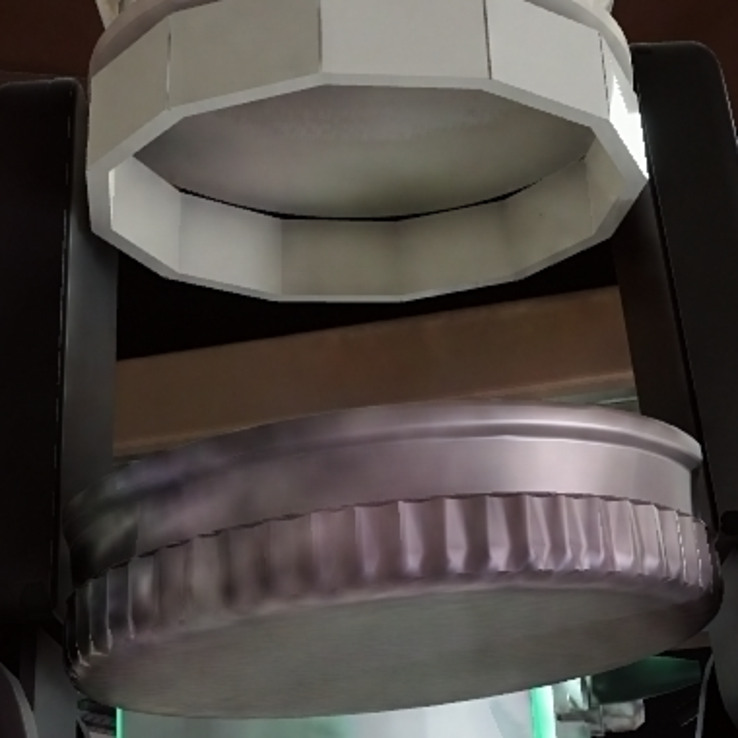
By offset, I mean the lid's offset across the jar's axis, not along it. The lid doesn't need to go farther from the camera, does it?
No, it doesn't.
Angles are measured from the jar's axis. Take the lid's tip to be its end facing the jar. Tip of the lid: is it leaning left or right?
Left.
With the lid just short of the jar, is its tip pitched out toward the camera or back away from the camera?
Back away from the camera
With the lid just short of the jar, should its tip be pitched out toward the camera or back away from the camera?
Out toward the camera
